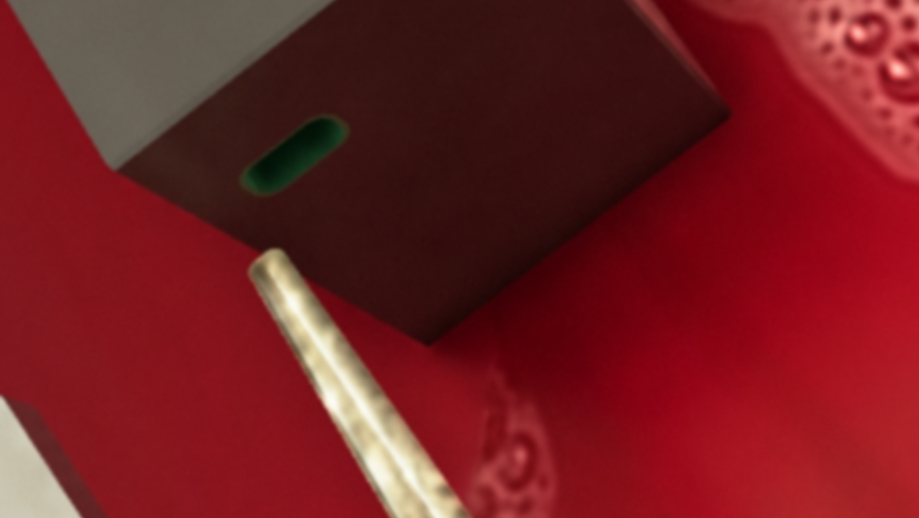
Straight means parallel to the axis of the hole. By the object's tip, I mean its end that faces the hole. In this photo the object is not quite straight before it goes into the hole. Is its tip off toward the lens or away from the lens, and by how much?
Away from the lens, 7°

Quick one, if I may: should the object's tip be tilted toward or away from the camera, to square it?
Toward

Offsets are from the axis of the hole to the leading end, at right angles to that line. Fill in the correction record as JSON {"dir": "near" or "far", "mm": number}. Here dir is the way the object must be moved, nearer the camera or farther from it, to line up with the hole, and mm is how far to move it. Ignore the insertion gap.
{"dir": "near", "mm": 3.0}

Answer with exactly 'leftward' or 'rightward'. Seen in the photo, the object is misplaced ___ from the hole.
leftward

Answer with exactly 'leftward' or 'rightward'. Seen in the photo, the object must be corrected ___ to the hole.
rightward

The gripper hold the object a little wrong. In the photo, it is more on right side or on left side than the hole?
Left side
